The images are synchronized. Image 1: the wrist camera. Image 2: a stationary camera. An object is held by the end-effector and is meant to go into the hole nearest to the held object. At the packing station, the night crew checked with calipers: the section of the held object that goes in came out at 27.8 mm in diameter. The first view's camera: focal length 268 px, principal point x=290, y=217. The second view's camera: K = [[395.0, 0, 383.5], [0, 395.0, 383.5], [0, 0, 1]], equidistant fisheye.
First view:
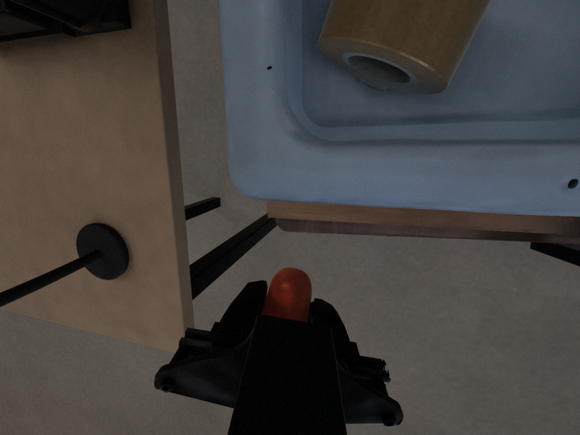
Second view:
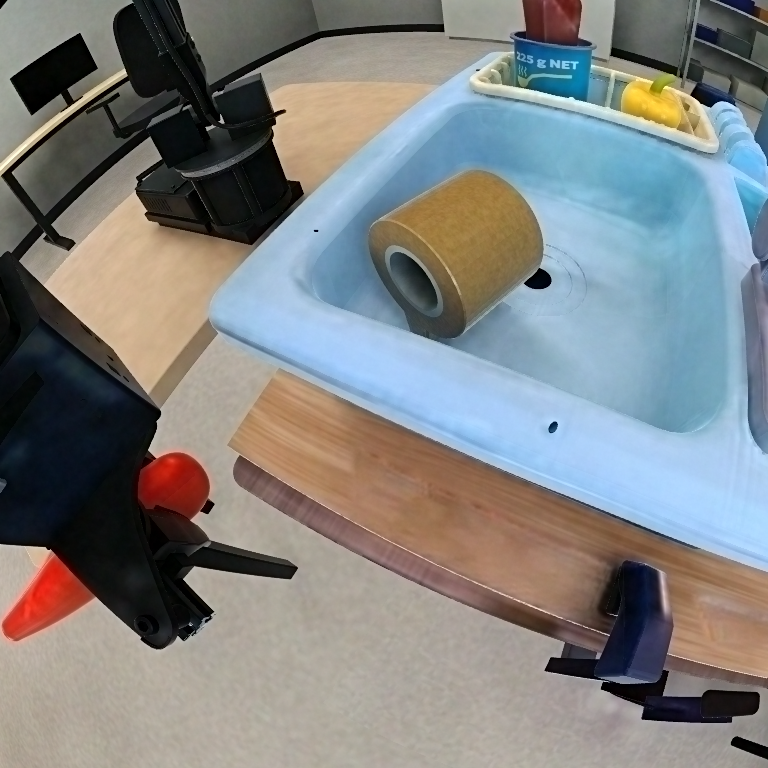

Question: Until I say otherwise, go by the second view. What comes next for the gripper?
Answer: Tilt the object's back end 25.3 degrees further from the camera, pivoting on its leading end. Move the object 5.8 mm toward the top of the picture and 10.9 mm nearer to the camera. Then slide it straight in.
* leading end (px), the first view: x=294, y=268
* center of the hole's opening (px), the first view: x=378, y=70
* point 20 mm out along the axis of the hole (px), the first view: x=359, y=116
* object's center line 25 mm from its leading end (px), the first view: x=287, y=308
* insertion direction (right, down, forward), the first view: [0.33, -0.88, -0.33]
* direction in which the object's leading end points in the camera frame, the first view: [0.18, -0.98, 0.07]
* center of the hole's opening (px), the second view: x=412, y=282
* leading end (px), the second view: x=200, y=466
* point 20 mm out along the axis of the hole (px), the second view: x=375, y=309
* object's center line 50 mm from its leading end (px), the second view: x=108, y=544
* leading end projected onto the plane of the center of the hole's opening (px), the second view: x=412, y=299
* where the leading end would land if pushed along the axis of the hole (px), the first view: x=373, y=75
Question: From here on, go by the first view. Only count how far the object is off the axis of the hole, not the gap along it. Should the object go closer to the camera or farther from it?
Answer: Closer
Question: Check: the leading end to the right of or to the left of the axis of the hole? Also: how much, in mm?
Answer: left, 1.0 mm
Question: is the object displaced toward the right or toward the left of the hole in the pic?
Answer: toward the left
